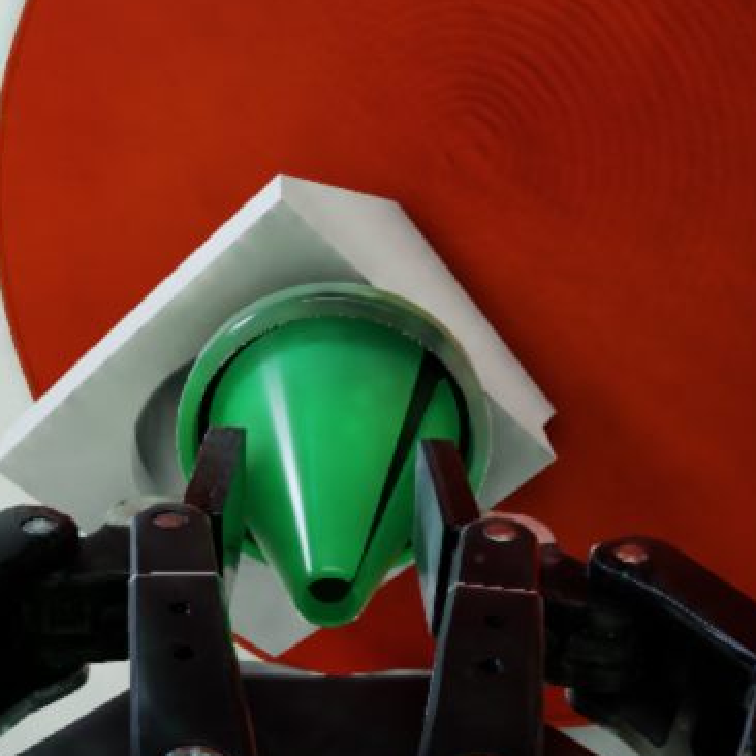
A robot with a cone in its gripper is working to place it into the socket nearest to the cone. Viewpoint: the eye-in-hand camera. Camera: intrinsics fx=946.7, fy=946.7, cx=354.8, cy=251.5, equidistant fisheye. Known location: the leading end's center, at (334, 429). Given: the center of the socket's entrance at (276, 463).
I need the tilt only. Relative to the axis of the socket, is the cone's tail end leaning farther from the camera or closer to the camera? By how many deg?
Closer, 12 degrees

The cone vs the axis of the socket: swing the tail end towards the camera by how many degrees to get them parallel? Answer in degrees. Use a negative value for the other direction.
-12

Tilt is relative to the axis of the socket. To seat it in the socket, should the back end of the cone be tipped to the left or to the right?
right

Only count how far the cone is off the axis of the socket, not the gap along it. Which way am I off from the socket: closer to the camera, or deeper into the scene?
Closer to the camera.

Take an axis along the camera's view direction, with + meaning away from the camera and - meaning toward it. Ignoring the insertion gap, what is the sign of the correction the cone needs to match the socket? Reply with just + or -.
+

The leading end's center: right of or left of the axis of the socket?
Right
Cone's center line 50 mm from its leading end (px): (330, 541)
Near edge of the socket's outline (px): (262, 338)
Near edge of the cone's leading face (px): (325, 281)
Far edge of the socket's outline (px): (288, 566)
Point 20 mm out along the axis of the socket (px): (278, 516)
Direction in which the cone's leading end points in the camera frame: [-0.01, -0.23, 0.97]
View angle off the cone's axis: 24 degrees
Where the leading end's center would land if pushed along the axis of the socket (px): (331, 407)
